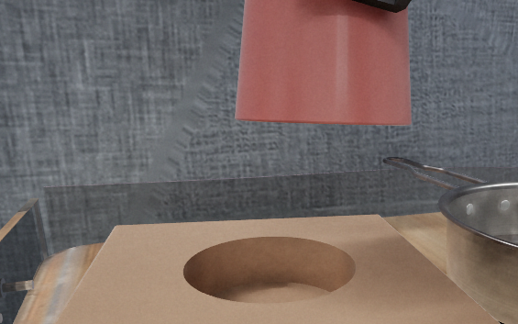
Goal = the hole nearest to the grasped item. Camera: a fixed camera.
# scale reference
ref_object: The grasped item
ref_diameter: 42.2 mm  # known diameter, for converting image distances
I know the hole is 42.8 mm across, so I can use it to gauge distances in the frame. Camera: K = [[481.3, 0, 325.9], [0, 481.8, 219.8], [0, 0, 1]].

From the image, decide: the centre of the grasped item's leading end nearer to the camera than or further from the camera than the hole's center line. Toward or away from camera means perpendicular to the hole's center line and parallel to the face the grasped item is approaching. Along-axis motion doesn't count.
further

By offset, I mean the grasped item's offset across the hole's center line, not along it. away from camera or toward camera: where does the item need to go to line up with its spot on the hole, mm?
toward camera, 4.7 mm

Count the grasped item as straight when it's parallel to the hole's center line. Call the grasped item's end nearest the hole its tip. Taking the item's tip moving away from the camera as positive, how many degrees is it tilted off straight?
-4.9°

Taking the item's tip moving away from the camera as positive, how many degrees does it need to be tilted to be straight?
4.9°

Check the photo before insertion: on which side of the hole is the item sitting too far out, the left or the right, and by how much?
The right, 12.7 mm
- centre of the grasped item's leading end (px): (323, 122)
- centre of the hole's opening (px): (271, 264)
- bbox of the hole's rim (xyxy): [183, 236, 356, 303]
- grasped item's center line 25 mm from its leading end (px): (326, 12)
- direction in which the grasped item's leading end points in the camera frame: [-0.03, 0.98, 0.21]
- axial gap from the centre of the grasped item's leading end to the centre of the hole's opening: 35.0 mm
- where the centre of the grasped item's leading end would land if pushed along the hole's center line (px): (320, 257)
